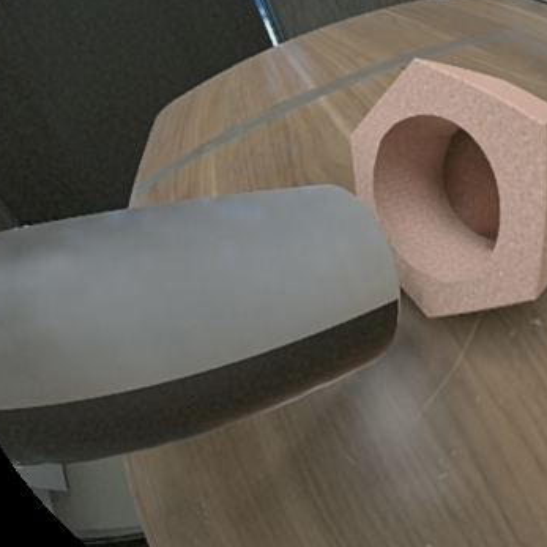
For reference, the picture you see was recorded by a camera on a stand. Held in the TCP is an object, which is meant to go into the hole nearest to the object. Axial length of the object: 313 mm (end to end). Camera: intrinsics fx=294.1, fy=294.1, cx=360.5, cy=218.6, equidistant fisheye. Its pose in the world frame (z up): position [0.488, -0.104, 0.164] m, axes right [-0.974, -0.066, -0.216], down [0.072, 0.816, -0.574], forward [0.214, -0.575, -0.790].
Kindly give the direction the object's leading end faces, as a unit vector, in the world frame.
[-0.63, -0.52, -0.58]

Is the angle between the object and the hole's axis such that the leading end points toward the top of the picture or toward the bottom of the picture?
down
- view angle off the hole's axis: 43.3°
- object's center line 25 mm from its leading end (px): (245, 301)
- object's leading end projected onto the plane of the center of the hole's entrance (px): (414, 244)
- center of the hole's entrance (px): (425, 200)

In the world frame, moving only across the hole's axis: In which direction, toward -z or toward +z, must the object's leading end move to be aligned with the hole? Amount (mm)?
+z, 13.5 mm
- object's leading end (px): (338, 275)

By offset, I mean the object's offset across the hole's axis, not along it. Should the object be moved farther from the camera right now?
No

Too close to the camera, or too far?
Too far.

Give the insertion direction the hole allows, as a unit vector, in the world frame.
[-0.68, -0.56, -0.47]
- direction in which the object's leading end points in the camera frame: [0.77, -0.14, 0.62]

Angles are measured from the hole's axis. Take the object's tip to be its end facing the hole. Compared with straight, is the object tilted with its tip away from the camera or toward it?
It's tilted with its tip away from the camera.

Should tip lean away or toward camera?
toward
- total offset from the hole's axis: 15.4 mm
